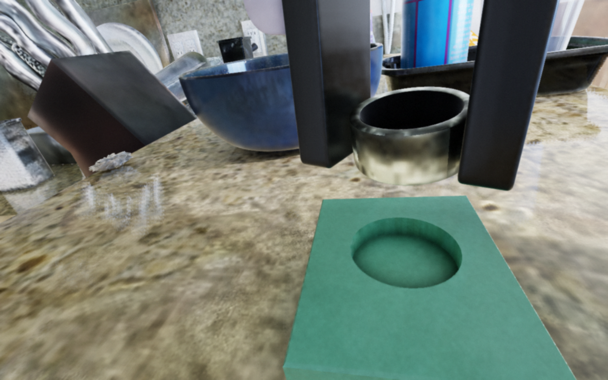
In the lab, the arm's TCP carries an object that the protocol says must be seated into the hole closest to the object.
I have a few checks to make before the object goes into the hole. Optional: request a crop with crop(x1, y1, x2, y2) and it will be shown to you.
crop(240, 20, 600, 380)
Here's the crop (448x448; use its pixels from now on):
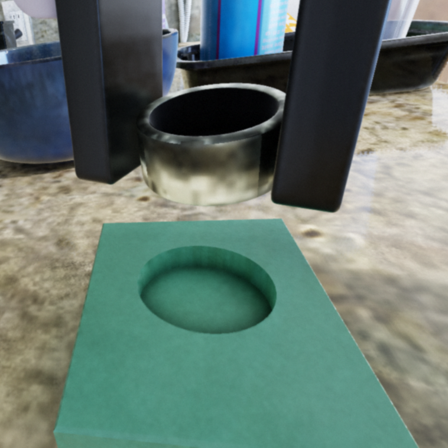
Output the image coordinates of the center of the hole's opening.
(202, 283)
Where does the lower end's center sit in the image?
(210, 167)
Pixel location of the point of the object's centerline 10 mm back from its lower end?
(209, 114)
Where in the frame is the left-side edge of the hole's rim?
(137, 276)
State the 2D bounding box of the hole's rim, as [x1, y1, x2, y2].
[136, 245, 276, 333]
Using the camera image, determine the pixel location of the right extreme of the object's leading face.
(287, 164)
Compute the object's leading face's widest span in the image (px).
145 px
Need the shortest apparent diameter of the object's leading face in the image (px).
70 px
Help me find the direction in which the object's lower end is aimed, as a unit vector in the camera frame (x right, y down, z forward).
[0.21, 0.80, 0.56]
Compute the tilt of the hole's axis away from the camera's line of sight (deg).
50 degrees
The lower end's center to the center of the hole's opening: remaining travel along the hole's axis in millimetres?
30.5 mm
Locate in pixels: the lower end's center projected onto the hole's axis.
(206, 157)
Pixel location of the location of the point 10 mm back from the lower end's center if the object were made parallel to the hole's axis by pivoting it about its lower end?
(212, 111)
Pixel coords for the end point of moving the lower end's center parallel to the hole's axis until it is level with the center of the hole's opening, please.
(205, 297)
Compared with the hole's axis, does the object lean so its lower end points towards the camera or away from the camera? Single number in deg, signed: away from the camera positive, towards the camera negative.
8
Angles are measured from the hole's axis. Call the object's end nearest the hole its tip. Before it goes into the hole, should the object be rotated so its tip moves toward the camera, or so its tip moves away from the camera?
It should be rotated so its tip moves toward the camera.
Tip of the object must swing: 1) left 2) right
1
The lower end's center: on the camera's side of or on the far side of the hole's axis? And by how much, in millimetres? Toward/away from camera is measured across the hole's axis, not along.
Camera's side, 4.9 mm
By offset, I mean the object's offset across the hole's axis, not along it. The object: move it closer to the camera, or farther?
Farther
